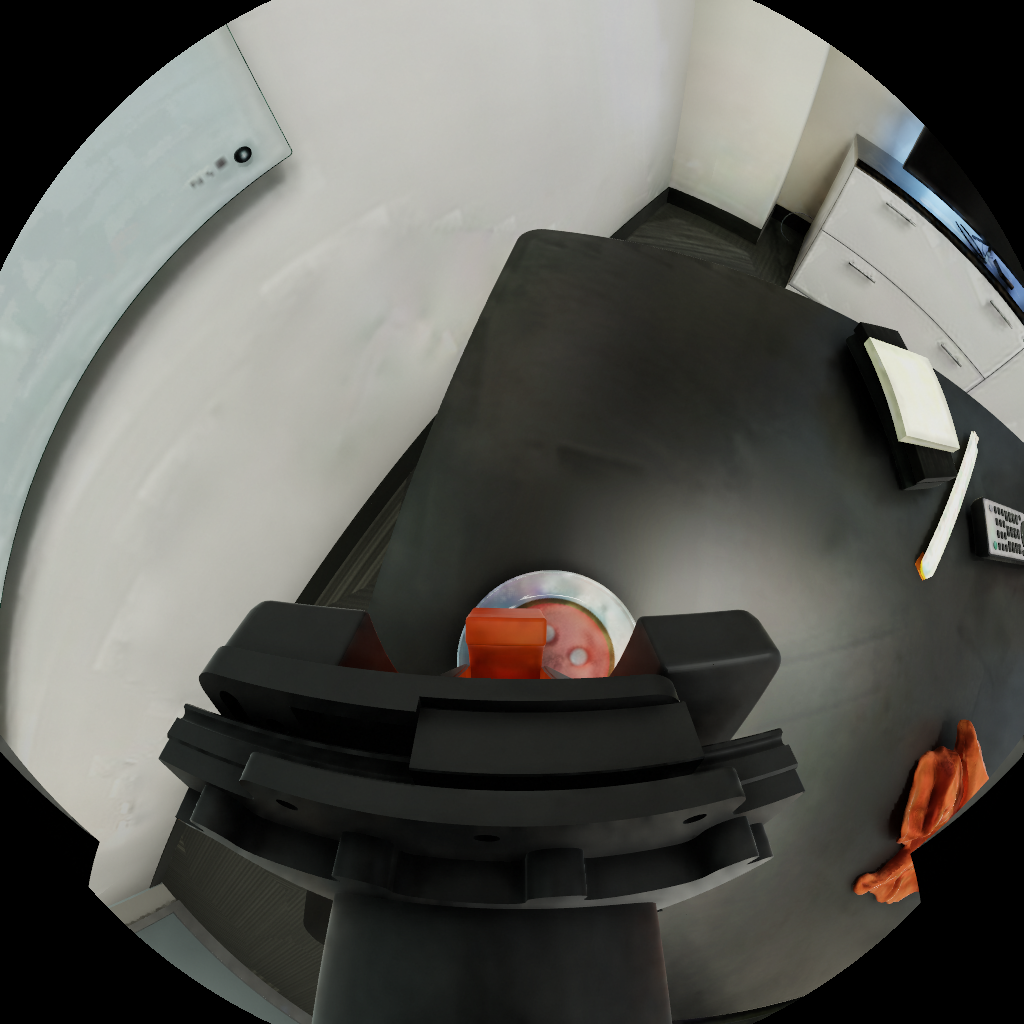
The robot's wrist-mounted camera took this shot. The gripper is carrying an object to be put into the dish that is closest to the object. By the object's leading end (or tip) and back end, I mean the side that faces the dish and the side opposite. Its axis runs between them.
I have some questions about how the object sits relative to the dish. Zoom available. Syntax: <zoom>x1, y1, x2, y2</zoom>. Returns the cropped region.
<zoom>250, 410, 720, 880</zoom>
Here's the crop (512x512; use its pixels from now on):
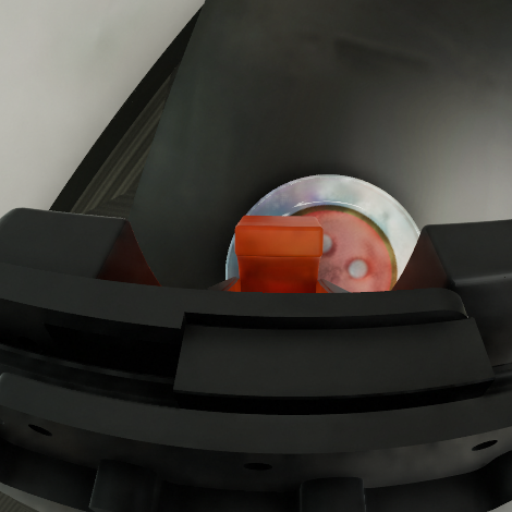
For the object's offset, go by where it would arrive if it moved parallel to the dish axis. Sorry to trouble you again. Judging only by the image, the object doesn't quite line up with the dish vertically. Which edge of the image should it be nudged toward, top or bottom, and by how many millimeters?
Top, 3.9 mm
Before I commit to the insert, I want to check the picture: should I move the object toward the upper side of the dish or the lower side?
Move it toward the upper side in the picture.
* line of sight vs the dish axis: 7 degrees
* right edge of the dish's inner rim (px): (425, 272)
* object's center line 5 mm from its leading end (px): (278, 291)
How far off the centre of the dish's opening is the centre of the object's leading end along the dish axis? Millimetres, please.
Hard to tell from nearly end-on: probably 0 to 13 mm. A side view would settle it.
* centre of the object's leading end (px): (278, 287)
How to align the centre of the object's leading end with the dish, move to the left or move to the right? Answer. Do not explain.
right
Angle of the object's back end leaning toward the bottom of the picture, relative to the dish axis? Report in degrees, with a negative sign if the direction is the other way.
9
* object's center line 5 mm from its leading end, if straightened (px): (276, 289)
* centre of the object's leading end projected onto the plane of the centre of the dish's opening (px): (280, 285)
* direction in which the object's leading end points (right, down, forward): [-0.01, 0.12, 0.99]
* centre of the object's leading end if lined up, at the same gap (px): (326, 278)
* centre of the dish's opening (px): (326, 276)
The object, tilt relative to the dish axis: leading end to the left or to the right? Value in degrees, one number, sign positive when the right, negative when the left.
-7
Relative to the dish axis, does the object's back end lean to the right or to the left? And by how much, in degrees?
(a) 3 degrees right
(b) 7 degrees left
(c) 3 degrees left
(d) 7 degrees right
d
